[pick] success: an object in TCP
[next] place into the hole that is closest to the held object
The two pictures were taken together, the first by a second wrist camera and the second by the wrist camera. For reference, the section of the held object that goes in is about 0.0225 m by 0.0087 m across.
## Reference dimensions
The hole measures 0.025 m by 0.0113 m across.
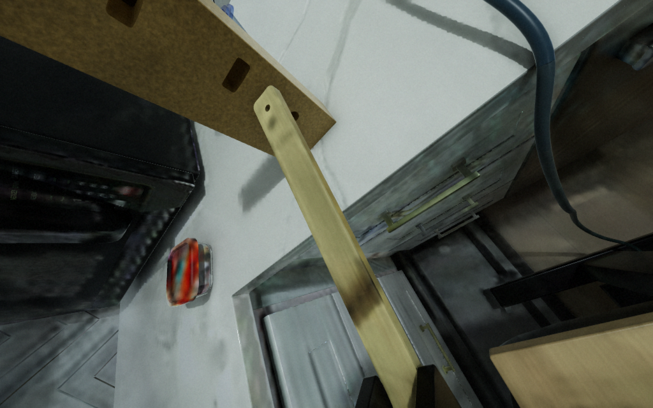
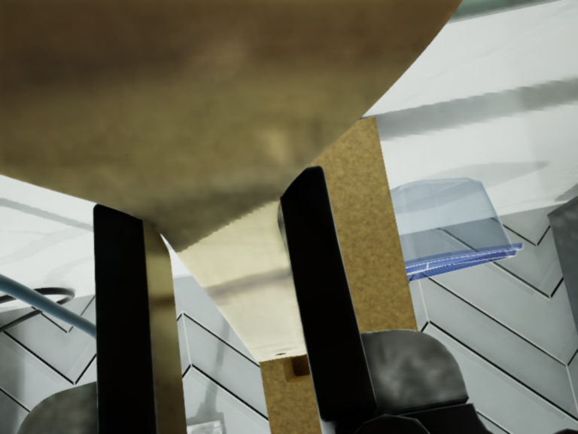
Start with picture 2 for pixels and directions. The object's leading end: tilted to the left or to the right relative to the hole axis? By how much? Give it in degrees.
Left, 4°
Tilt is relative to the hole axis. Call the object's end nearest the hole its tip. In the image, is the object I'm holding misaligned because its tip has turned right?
No
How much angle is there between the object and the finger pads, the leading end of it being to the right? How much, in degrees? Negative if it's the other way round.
0
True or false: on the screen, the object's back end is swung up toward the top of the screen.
True
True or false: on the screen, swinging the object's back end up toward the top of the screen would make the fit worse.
True
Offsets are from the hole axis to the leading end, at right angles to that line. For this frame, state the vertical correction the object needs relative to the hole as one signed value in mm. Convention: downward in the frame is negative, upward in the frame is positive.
-9.4 mm
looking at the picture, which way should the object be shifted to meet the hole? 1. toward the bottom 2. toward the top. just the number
1
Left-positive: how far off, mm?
9.9 mm
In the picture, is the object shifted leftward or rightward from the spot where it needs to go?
It's shifted leftward.
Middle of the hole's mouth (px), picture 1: (236, 76)
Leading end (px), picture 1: (265, 96)
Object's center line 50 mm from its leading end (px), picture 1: (291, 150)
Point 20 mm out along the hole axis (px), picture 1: (242, 89)
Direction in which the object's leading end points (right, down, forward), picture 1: [-0.43, -0.85, 0.30]
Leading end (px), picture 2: (281, 348)
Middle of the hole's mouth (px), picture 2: (310, 366)
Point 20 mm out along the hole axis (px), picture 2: (306, 369)
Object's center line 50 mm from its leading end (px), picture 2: (273, 329)
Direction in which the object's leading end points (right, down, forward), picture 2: [0.04, 0.31, 0.95]
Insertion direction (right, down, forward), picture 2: [0.11, 0.14, 0.98]
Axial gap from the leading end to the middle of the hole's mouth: 29.8 mm
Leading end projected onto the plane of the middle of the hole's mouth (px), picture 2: (289, 345)
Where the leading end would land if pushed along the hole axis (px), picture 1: (254, 76)
